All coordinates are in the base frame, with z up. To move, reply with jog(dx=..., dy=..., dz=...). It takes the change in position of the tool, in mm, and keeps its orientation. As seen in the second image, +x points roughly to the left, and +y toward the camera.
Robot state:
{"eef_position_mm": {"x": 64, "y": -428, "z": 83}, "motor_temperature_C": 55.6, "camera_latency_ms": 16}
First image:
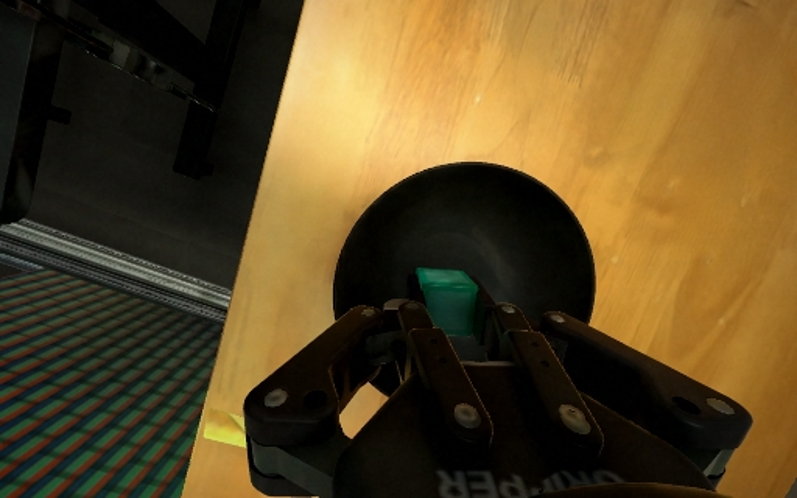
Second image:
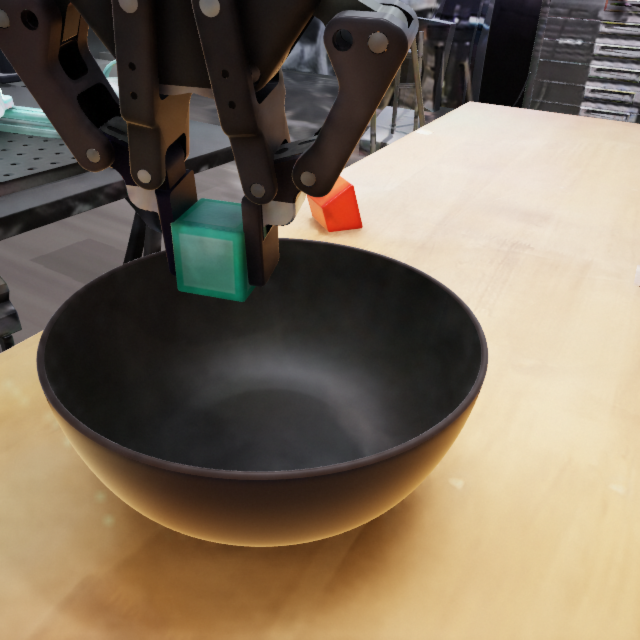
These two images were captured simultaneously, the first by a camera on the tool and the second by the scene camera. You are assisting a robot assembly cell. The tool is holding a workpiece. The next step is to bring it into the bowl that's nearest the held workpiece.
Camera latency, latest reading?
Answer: 16 ms
